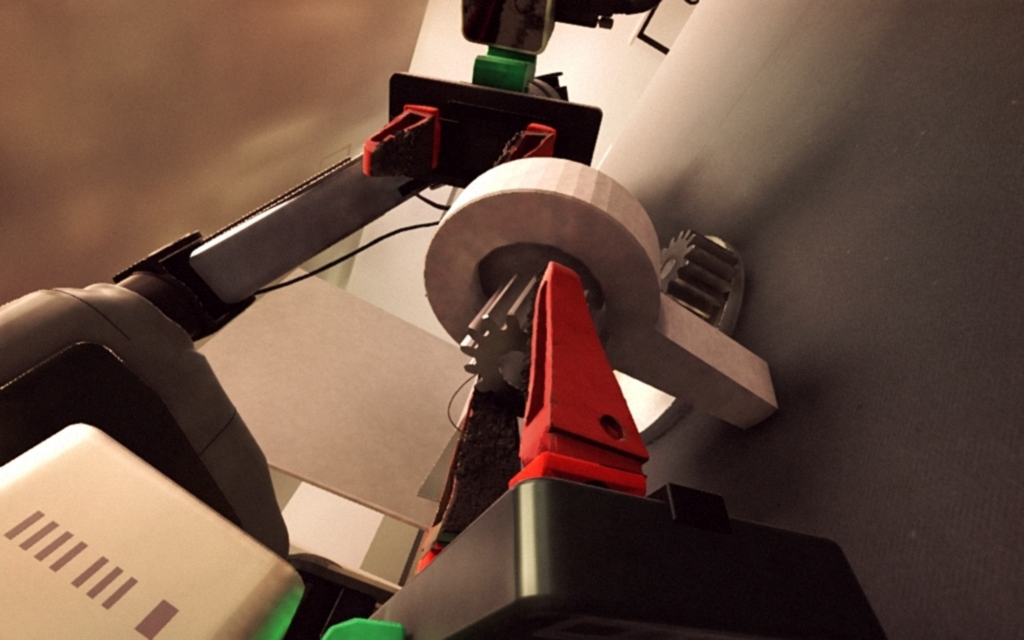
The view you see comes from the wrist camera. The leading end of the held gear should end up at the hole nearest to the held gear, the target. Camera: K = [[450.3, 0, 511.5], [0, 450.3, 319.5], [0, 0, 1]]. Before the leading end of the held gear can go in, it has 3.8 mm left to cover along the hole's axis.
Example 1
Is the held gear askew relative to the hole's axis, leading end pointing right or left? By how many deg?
right, 9°
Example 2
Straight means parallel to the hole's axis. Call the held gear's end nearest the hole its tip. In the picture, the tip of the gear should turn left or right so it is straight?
left
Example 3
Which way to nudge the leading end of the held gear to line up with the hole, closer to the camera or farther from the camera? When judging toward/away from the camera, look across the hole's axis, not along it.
closer
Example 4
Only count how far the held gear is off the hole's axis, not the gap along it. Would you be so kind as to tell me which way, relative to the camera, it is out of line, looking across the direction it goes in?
Away from the camera
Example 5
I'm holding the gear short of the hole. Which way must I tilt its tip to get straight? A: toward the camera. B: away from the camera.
A
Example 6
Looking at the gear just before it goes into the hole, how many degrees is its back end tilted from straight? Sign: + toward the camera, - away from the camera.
+2°
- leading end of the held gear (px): (549, 324)
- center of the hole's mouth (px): (534, 302)
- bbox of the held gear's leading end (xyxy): [493, 270, 610, 372]
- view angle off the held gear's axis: 40°
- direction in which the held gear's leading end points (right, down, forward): [0.38, -0.56, 0.74]
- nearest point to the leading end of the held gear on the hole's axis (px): (532, 309)
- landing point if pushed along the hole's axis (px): (551, 317)
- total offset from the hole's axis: 8.2 mm
